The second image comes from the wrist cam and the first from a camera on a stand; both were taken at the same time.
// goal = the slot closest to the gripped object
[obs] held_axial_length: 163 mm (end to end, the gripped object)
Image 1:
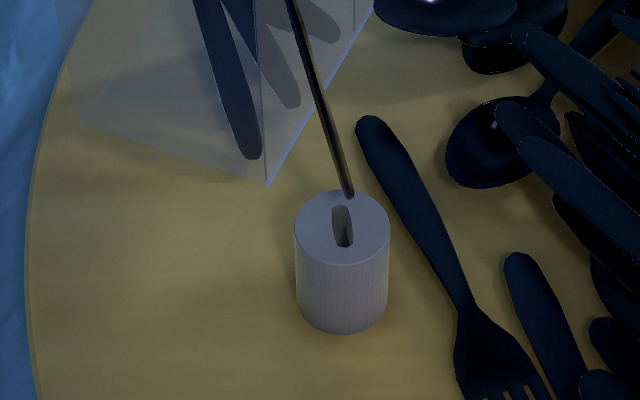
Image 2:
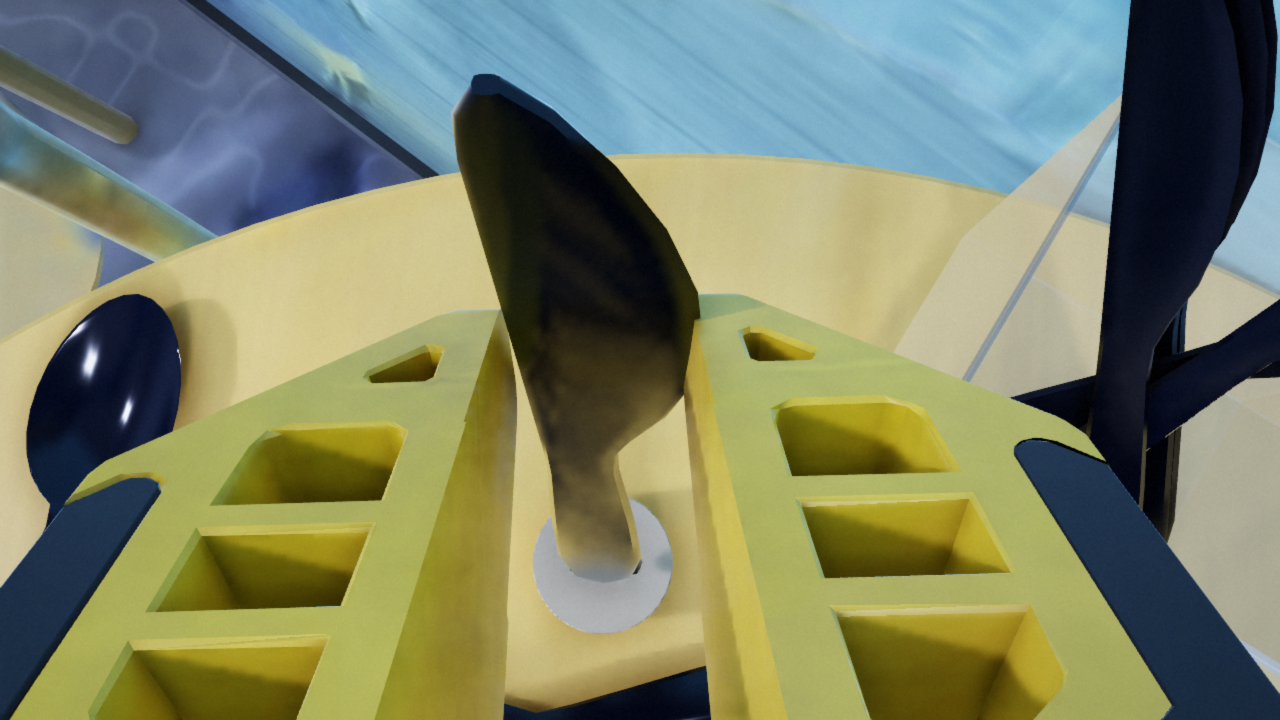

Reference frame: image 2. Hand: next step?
Tilt the gripped object's tail end 11° toward the bottom of the picture, pivoting on its leading end. Move the gripped object 2.1 mm toward the top of the picture. Then guide it straight in.
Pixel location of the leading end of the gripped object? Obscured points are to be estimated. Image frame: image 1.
(349, 193)
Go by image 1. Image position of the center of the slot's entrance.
(342, 225)
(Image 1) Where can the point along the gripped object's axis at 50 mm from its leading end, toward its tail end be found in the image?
(312, 72)
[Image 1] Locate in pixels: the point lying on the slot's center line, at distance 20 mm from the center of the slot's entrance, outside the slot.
(342, 181)
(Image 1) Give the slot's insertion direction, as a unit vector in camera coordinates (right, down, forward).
[0.01, 0.63, 0.78]
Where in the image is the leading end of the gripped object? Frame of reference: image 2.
(602, 575)
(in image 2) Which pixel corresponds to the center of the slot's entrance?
(602, 562)
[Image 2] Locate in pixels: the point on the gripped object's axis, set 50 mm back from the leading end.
(600, 516)
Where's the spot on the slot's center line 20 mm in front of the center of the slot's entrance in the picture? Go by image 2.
(599, 564)
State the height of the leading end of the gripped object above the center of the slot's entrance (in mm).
13.9 mm
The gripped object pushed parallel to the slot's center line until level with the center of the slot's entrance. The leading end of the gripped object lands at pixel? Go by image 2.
(604, 573)
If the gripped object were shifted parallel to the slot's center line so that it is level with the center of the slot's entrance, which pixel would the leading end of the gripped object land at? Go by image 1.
(349, 223)
